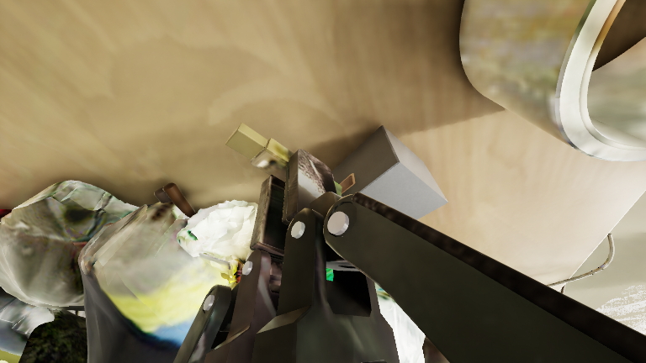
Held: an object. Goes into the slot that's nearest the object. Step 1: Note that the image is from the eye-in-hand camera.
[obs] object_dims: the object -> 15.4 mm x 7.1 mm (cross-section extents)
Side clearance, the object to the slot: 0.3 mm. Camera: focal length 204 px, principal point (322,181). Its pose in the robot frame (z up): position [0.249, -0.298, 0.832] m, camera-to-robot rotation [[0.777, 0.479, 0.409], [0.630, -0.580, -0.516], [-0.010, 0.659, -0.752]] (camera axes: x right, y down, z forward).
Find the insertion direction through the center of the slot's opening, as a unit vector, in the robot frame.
[1.00, 0.00, 0.00]

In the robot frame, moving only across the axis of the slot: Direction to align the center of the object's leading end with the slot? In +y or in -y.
+y

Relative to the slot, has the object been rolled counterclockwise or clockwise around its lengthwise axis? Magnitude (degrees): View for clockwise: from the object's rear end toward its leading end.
13° clockwise

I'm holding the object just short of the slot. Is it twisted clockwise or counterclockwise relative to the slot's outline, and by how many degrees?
Clockwise, 13 degrees.

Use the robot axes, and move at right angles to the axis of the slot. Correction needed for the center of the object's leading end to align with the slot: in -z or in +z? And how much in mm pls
4 mm -z

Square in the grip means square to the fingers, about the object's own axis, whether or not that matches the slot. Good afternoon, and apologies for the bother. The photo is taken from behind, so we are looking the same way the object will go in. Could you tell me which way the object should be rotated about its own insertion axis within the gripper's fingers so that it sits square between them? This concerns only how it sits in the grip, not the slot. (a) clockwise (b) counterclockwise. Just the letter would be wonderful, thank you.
b

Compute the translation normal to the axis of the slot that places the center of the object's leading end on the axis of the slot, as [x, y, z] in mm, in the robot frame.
[0.0, 5.5, -4.1]

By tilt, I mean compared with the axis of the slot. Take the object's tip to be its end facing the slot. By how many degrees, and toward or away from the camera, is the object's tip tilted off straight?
7 degrees, away from the camera.

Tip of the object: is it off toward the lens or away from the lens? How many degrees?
Away from the lens, 7°

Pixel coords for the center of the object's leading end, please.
(331,195)

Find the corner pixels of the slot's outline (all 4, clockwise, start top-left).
(332,190), (351,174), (353,183), (332,200)

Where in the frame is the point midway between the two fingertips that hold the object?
(297,172)

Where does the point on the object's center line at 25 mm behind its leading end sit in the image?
(294,172)

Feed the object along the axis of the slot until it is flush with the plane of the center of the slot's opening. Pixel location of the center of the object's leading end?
(335,198)

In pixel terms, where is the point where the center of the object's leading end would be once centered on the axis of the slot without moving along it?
(337,184)

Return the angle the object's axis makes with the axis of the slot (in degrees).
7

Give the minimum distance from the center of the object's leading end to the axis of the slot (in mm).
7
